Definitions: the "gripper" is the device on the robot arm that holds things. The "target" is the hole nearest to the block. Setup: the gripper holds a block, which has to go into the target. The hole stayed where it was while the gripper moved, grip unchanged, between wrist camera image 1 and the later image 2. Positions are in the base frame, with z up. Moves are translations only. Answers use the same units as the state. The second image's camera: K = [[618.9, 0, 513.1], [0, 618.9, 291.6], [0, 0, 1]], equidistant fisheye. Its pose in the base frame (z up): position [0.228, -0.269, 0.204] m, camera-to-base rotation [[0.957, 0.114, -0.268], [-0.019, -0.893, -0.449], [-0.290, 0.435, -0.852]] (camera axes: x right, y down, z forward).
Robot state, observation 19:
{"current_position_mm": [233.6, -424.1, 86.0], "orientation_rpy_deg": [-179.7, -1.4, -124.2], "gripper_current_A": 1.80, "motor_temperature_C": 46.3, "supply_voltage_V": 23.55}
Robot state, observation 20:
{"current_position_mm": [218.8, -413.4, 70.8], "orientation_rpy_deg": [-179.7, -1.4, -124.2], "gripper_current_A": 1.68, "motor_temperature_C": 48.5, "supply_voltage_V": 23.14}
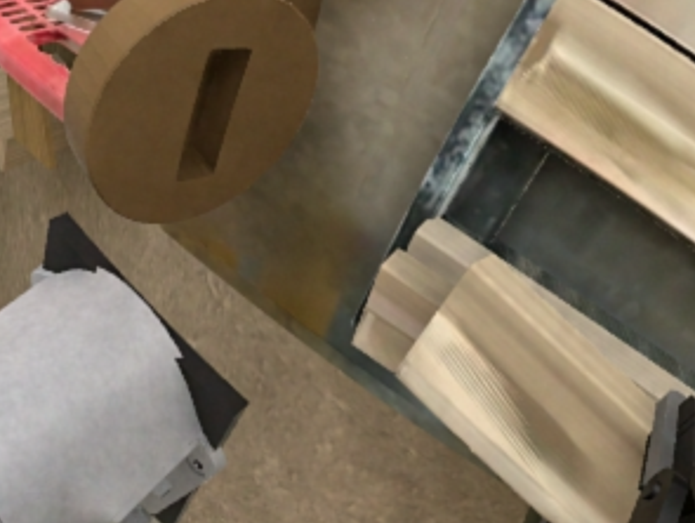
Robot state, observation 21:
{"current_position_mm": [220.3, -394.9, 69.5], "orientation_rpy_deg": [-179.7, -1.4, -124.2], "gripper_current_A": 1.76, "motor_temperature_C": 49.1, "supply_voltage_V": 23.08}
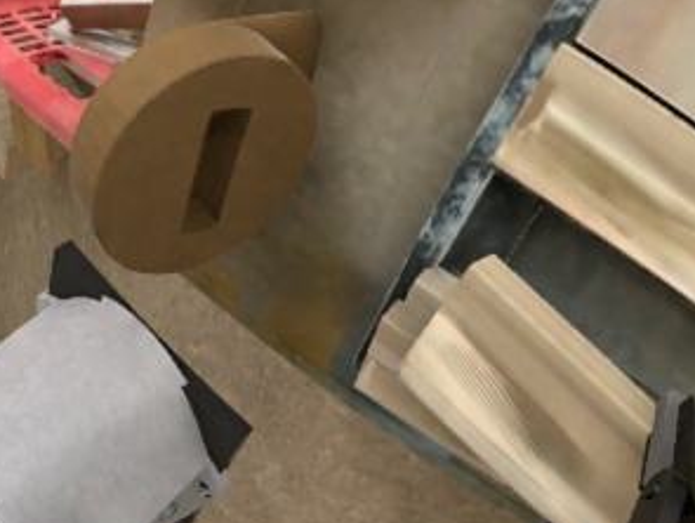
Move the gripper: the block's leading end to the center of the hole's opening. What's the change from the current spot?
[-78.0, 40.5, 0.1]
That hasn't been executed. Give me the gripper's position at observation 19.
[233.6, -424.1, 86.0]
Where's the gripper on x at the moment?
220.3
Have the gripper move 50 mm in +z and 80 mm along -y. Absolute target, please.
[220.3, -474.9, 119.5]
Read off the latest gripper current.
1.76 A
